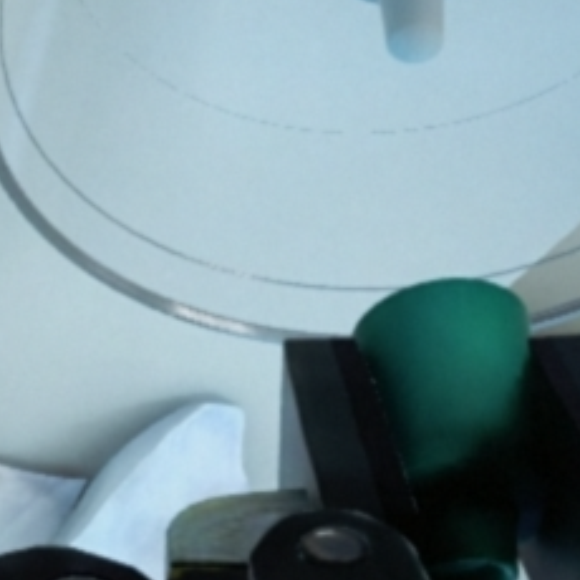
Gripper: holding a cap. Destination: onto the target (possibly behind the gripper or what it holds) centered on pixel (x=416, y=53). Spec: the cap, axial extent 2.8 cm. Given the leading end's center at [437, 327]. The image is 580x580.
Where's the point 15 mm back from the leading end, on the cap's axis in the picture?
[450, 461]
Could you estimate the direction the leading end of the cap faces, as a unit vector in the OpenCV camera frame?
[0.02, -0.81, 0.58]
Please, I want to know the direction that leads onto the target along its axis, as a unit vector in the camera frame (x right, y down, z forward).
[0.02, -0.81, 0.59]
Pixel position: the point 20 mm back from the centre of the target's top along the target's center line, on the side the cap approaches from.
[431, 203]
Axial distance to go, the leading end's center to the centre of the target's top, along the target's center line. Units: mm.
29.8 mm
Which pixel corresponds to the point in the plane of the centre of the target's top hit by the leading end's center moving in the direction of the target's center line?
[415, 100]
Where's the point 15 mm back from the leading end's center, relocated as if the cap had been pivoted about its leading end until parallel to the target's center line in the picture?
[450, 460]
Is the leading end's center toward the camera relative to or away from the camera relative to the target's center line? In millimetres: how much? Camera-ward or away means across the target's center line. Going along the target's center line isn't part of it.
7.1 mm away
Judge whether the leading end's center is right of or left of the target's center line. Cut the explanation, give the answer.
left
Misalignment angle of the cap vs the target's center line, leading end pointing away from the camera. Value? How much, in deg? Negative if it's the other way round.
-1
